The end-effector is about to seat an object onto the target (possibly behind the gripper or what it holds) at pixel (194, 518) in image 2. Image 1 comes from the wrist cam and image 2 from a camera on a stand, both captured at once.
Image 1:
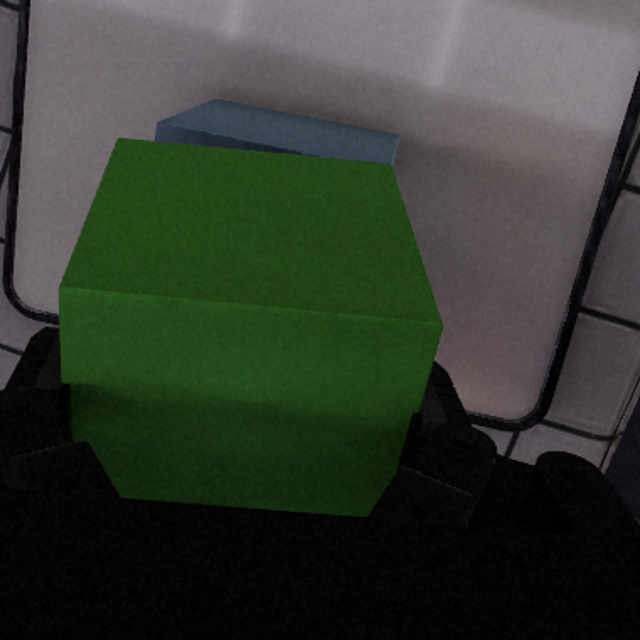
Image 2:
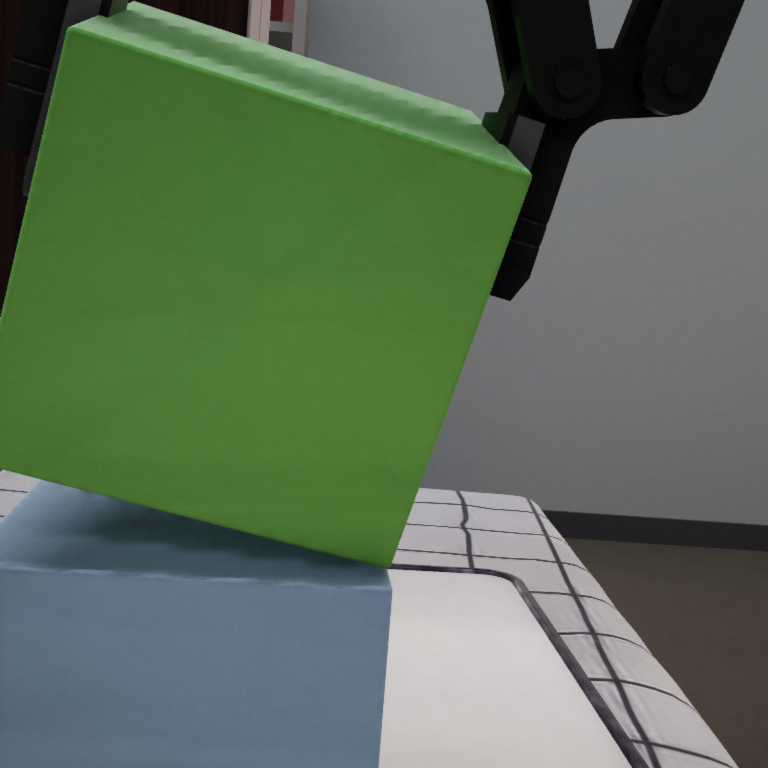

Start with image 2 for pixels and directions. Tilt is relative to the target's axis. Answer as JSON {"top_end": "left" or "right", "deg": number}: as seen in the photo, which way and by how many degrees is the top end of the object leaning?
{"top_end": "right", "deg": 12}
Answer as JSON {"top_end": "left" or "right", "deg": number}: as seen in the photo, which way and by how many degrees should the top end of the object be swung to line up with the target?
{"top_end": "left", "deg": 12}
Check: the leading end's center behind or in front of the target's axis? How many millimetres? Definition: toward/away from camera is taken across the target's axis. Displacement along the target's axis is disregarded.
behind, 3.6 mm
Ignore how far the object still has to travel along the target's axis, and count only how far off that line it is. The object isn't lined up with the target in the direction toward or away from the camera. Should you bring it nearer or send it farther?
Nearer
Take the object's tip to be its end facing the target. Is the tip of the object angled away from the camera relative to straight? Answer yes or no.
yes
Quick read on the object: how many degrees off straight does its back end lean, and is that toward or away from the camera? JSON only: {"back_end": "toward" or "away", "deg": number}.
{"back_end": "toward", "deg": 14}
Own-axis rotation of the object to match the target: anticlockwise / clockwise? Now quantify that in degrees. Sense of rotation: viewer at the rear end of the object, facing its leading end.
clockwise, 3 deg
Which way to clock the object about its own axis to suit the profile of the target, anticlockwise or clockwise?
clockwise
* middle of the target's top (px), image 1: [251, 259]
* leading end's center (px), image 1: [242, 263]
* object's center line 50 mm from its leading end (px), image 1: [238, 379]
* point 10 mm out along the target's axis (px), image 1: [244, 269]
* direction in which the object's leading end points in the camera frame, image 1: [0.02, -0.52, 0.85]
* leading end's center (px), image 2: [200, 437]
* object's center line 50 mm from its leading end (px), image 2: [273, 189]
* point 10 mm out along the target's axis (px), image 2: [197, 467]
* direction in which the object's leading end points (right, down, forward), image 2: [-0.31, 0.90, 0.31]
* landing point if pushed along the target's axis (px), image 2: [196, 514]
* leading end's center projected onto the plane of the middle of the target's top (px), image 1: [253, 248]
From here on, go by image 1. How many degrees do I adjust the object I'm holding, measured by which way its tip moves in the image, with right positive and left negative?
10°
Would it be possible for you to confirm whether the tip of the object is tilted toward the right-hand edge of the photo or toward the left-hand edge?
It is tilted toward the left-hand edge.
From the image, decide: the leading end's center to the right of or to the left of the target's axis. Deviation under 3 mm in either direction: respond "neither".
neither
